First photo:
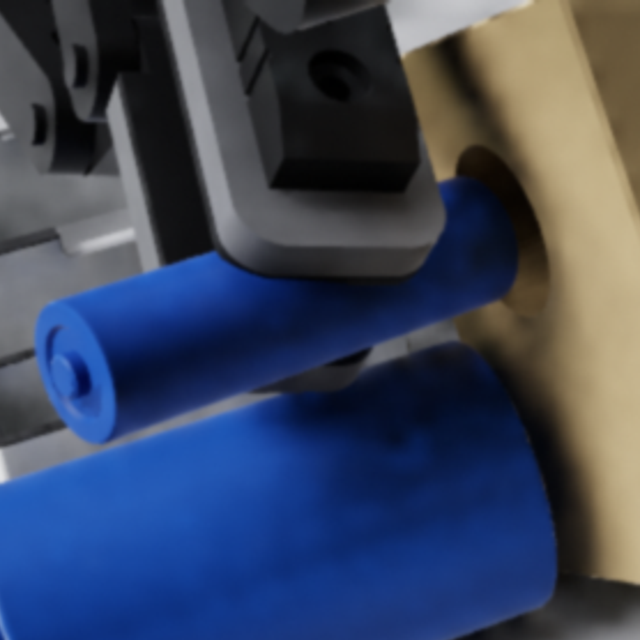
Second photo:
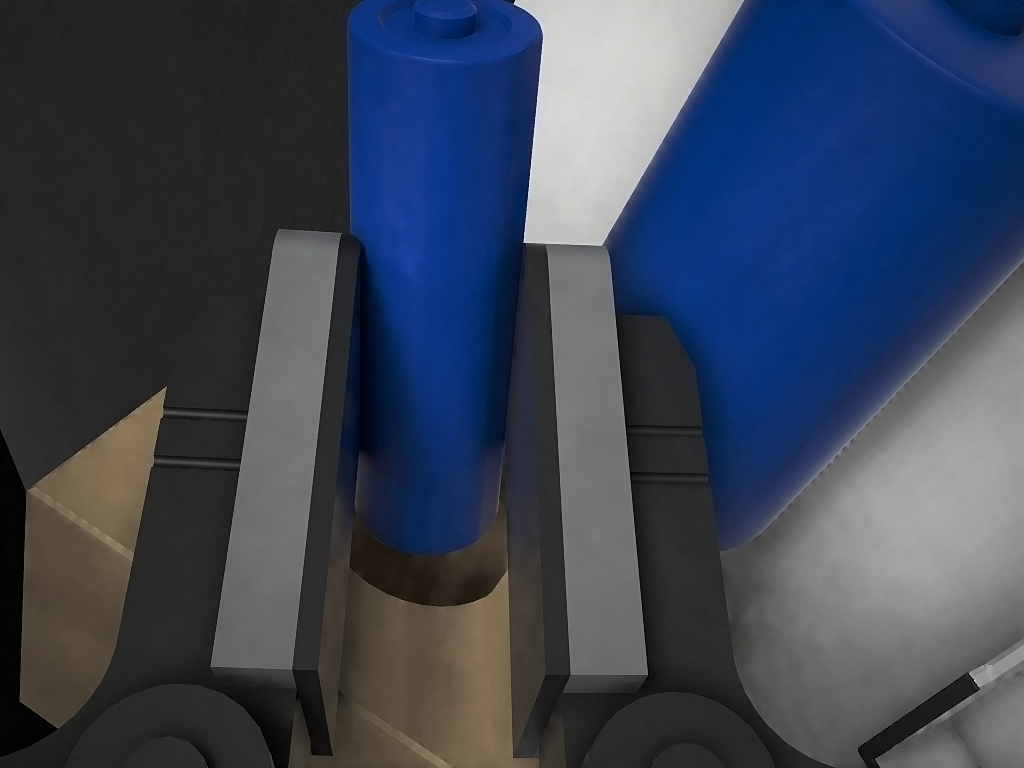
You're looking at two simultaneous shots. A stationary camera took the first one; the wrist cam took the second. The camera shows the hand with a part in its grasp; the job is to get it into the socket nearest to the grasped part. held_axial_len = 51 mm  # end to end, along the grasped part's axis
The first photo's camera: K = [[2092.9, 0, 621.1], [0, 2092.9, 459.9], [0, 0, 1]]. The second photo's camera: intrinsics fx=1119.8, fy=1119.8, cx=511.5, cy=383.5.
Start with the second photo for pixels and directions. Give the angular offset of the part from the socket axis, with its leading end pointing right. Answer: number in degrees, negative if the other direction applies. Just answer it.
14
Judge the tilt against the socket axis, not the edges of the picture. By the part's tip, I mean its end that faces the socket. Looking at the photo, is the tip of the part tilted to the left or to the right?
To the right.
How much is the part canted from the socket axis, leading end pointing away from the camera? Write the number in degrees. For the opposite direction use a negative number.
-1
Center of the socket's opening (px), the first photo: [500, 232]
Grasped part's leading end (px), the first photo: [479, 238]
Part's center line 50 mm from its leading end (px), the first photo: [70, 375]
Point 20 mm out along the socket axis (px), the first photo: [336, 293]
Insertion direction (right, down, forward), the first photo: [0.83, -0.37, 0.41]
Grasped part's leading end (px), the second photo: [426, 507]
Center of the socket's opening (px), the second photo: [423, 525]
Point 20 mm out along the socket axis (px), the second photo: [478, 387]
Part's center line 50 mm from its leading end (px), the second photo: [445, 16]
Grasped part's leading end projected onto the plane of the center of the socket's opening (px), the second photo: [419, 524]
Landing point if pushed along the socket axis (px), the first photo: [501, 229]
